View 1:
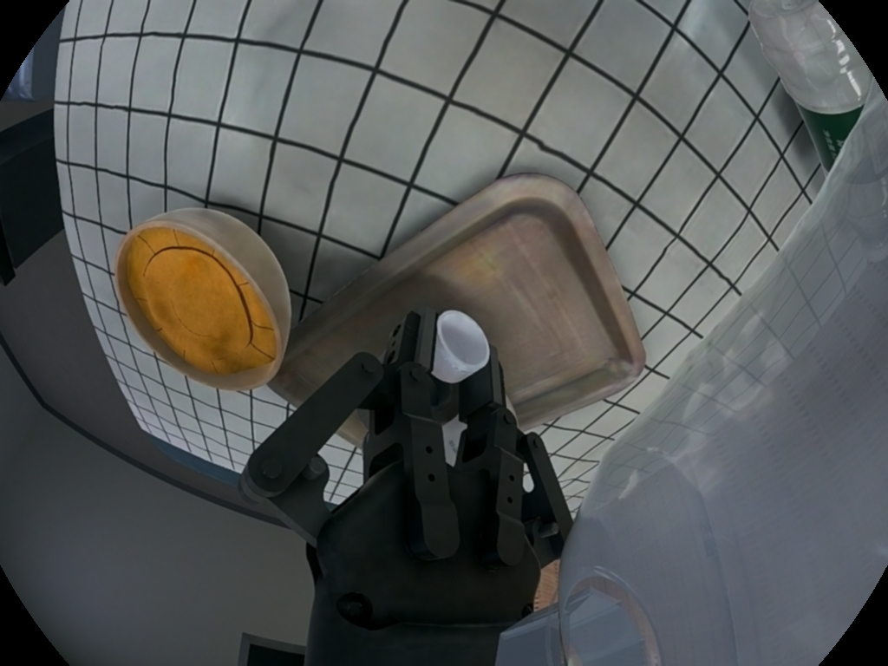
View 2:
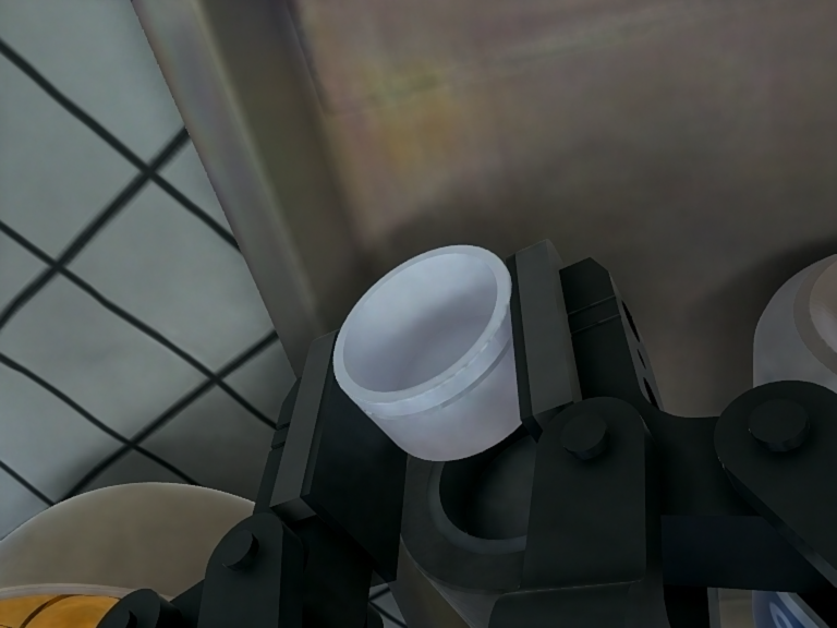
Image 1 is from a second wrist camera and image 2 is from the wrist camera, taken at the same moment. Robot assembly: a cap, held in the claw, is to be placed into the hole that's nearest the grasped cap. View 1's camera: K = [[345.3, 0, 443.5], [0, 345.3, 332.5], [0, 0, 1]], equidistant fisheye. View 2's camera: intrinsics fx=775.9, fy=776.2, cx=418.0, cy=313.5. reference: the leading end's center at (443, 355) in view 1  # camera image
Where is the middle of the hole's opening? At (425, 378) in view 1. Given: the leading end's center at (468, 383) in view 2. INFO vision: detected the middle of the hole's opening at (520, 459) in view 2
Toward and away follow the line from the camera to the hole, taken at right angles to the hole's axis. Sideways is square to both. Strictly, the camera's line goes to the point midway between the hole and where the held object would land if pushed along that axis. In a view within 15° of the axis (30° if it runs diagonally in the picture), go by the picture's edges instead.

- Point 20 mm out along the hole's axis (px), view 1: (449, 357)
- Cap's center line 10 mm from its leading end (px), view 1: (455, 345)
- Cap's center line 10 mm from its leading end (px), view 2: (438, 346)
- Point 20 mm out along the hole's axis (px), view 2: (465, 379)
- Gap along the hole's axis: 16.5 mm
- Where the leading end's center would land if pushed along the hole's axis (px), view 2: (512, 447)
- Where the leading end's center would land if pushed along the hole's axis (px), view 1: (423, 372)
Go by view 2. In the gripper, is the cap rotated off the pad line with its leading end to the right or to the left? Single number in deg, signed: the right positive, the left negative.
0
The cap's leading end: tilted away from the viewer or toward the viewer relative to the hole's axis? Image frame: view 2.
Away
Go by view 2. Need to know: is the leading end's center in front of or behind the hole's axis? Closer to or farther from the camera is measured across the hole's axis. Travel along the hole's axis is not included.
Behind
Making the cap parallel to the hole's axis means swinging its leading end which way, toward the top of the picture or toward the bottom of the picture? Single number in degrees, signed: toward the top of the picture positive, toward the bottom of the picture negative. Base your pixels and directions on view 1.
-4
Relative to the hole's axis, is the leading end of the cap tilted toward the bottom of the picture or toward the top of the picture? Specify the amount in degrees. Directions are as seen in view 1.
4 degrees up
